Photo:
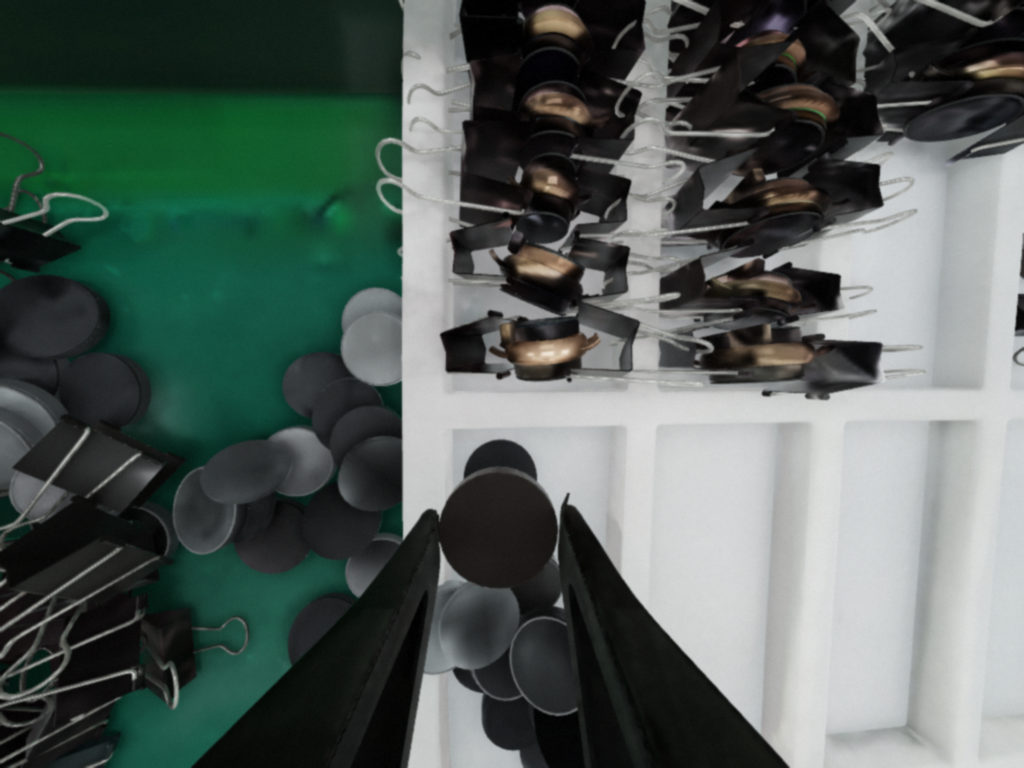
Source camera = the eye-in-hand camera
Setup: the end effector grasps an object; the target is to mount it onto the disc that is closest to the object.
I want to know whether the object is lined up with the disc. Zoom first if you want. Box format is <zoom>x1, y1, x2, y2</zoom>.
<zoom>330, 300, 620, 590</zoom>
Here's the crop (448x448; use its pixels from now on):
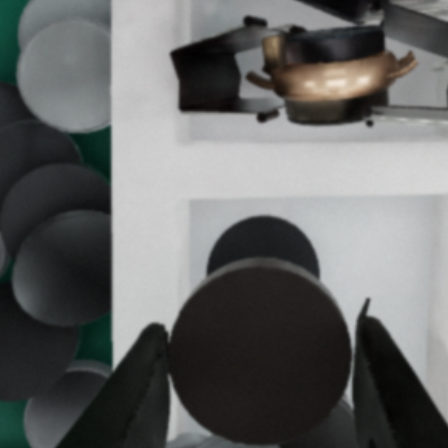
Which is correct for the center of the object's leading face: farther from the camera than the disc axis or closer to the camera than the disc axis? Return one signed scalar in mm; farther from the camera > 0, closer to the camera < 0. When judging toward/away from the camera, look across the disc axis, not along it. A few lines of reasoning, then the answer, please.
Leading end at (261, 340), disc at (264, 275)
Gap along the axis ≈ 76.7 mm
Pushed straight on, it lands at (248, 240)
Its miss has a component of 37.8 px closer to the camera
Scale that way ≈ 2.83 px/mm
Offset = 37.8 / 2.83 = 13.4 mm
Final answer: -13.4
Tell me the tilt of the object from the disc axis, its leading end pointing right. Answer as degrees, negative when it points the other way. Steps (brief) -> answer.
Leading end at (261, 340)
10 mm back along its center line: (259, 366)
If it were straight, that would be at (264, 366)
The difference has a component of 4.8 px left
At about 5.61 px/mm, that's 4.8 / 5.61 = 0.9 mm
Its tail end leans asin(0.9 / 10) = 5° that way, so its leading end points right
Final answer: 5
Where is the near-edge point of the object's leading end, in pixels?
(247, 258)
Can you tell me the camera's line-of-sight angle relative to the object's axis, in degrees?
25
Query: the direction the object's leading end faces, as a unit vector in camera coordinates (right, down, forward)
[-0.01, -0.05, 1.00]
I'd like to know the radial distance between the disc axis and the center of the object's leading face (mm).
13.8
